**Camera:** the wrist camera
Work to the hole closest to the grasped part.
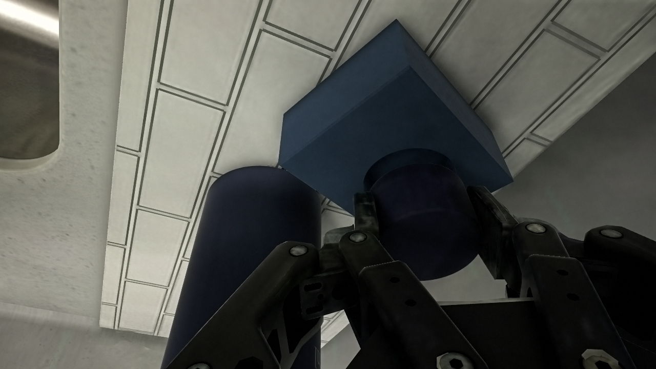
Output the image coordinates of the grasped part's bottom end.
[414, 200]
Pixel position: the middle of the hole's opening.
[409, 182]
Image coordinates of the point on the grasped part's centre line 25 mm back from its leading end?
[425, 244]
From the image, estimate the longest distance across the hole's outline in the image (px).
94 px
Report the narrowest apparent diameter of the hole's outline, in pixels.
62 px
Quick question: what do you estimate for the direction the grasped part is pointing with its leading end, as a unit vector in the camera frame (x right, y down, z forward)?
[-0.01, -0.66, 0.75]
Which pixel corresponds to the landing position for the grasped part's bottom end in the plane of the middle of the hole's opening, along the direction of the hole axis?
[409, 174]
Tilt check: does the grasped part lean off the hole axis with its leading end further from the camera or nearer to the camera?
further
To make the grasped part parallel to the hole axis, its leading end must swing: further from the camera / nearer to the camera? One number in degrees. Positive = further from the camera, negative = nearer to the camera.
-5
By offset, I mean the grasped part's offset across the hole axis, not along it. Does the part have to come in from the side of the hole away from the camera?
No
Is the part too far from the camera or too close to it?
Too close to the camera, by 5.6 mm.
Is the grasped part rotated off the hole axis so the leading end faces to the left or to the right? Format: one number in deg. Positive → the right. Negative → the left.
-2
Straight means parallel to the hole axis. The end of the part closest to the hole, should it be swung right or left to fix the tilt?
It should be swung right.
